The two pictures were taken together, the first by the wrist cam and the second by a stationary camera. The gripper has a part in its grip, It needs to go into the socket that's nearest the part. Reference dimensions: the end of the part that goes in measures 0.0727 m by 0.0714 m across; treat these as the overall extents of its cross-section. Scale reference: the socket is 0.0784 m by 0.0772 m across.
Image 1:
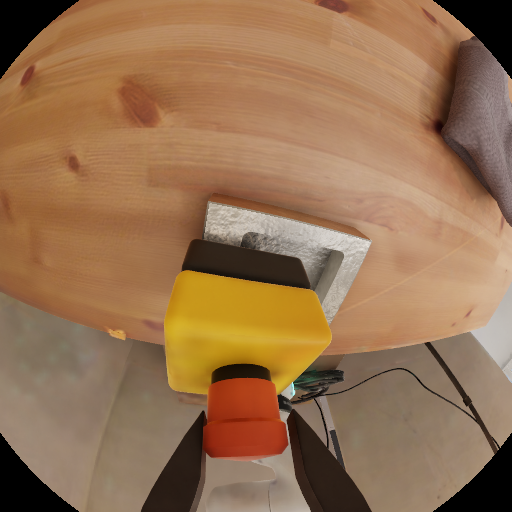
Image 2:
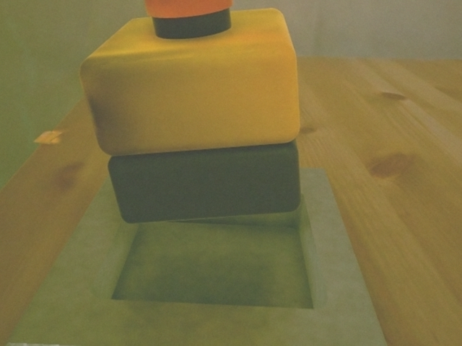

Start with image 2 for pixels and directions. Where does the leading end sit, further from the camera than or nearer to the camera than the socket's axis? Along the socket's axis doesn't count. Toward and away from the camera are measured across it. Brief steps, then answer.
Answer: Image 2: leading end at (216, 177), socket at (215, 234)
Image 1: leading end at (237, 287), socket at (283, 287)
Let g be the gap along the axis, d the offset away from image 2's camera, and s the offset to the right in image 2
s ≈ 0.1 mm
In image 2 it looks 25.7 mm out along the axis: 0.83 g + 0.56 d = 25.7
In image 1 it looks -30.8 mm across the axis (right is positive): -0.87 d + 0.49 s = -30.8
Solving: g = 7.0 mm, d = 35.5 mm
Final answer: Further
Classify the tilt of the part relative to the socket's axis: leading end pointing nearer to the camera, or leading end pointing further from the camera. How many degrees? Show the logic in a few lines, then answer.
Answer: If it were straight, the part would be seen about 63° from end-on
It's seen about 62° from end-on
Its rear end leans 63 - 62 = 1° nearer to the camera, so its leading end points further from the camera
Final answer: Further, 1°
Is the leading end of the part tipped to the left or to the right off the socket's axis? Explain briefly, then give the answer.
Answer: Leading end at (216, 177)
50 mm back along its center line: (199, 68)
If it were straight, that would be at (218, 67)
The difference has a component of 18.5 px to the left
At about 2.47 px/mm, that's 18.5 / 2.47 = 7.5 mm
Its rear end leans asin(7.5 / 50) = 9° that way, so its leading end points to the right
Final answer: Right
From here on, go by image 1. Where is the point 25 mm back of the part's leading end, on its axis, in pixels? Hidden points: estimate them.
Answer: (237, 315)
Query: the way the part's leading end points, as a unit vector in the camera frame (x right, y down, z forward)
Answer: [-0.06, -0.58, 0.81]
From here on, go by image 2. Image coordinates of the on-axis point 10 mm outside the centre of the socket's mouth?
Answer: (215, 212)
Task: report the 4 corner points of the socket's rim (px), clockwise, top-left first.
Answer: (138, 183), (302, 190), (330, 309), (85, 299)
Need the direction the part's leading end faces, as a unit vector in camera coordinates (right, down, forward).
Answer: [0.12, 0.88, 0.46]
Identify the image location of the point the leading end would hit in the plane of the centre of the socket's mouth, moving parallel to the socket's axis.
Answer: (216, 190)
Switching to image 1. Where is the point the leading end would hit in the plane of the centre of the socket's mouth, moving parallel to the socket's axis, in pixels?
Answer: (237, 282)
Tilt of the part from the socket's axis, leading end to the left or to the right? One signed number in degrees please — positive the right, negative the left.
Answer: 2
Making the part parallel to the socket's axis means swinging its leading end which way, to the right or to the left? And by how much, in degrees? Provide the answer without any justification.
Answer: Left, 2°
